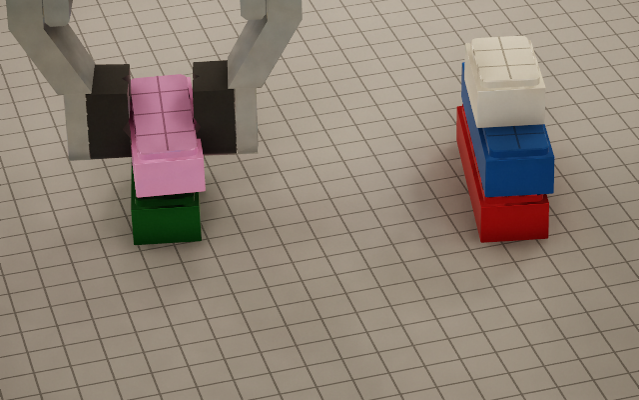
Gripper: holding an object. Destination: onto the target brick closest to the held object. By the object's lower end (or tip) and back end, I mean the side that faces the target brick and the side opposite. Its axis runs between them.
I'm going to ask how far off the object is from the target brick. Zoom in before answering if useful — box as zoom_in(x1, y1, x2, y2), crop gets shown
zoom_in(80, 60, 280, 260)
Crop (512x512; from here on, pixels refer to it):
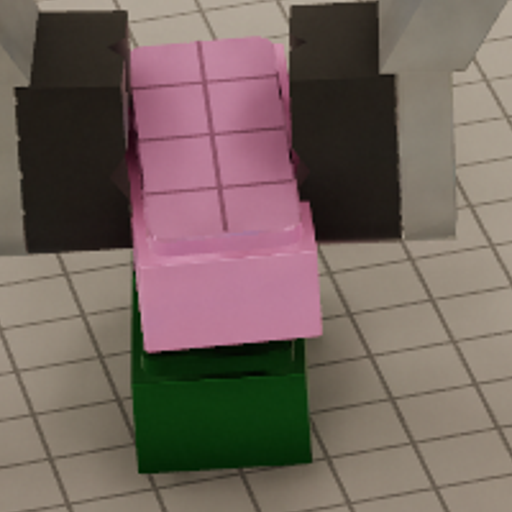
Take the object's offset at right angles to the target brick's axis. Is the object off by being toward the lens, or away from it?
Toward the lens, 2.8 mm.
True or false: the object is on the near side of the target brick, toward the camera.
True
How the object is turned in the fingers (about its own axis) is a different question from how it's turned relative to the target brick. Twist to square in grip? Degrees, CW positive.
+5.2°
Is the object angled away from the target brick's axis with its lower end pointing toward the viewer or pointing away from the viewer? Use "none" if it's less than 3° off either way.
away
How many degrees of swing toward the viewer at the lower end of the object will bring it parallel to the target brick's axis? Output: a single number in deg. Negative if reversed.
+7.4
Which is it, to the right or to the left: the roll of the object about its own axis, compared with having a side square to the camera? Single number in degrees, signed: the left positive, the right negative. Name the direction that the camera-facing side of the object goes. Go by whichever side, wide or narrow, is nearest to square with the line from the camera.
-2.6
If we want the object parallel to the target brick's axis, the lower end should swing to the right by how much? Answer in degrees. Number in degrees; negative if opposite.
+0.3
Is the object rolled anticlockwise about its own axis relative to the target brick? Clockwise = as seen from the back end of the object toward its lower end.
yes
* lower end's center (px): (218, 236)
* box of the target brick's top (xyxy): [138, 185, 294, 359]
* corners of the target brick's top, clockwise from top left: (139, 193), (288, 185), (294, 349), (138, 359)
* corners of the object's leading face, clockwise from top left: (119, 140), (288, 125), (322, 336), (145, 352)
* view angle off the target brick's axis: 59.6°
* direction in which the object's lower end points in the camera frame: [0.01, 0.78, 0.63]
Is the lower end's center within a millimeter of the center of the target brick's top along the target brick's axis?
no
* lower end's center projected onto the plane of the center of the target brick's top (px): (222, 285)
